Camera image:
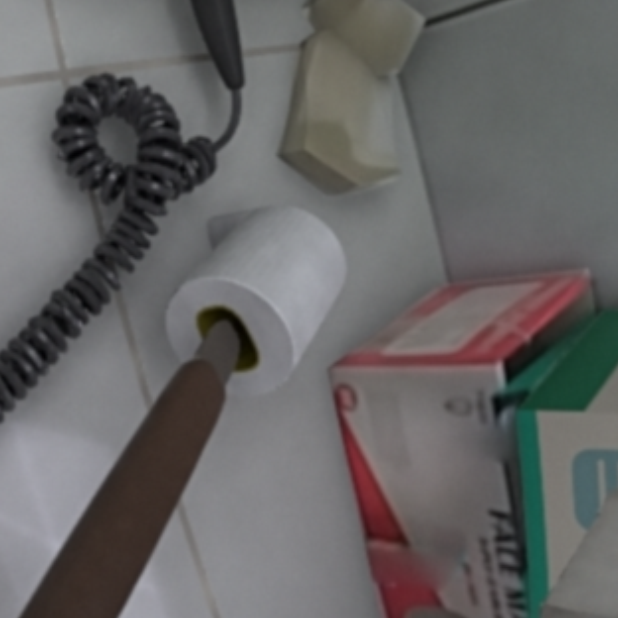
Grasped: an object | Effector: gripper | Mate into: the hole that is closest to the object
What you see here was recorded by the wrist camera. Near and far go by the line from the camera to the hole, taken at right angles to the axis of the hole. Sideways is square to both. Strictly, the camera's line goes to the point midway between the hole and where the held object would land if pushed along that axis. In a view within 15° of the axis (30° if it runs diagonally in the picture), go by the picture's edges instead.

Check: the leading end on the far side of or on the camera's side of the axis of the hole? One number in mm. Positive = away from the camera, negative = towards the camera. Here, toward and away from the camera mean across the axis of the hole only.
-6
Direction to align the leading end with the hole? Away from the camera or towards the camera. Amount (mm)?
6 mm away
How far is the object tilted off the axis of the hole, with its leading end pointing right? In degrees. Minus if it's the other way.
-5
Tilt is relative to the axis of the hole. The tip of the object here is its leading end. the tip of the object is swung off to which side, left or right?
left
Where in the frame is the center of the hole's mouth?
[227, 339]
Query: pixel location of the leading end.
[232, 330]
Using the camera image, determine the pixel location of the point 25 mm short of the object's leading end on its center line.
[204, 380]
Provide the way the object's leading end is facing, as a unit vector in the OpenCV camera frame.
[0.27, -0.37, 0.89]
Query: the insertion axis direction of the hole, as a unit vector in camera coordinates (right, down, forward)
[0.37, -0.34, 0.86]
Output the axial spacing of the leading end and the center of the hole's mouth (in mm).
2
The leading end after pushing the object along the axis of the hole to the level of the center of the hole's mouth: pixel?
[235, 326]
